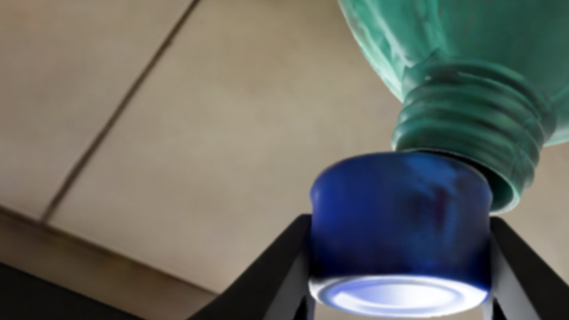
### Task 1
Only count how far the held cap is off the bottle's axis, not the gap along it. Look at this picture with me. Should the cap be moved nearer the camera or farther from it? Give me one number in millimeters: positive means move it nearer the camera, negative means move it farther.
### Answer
-3.3 mm
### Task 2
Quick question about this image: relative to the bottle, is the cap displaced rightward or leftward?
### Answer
It's displaced leftward.
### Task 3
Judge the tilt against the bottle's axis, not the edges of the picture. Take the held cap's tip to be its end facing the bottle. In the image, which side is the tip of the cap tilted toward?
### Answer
Left
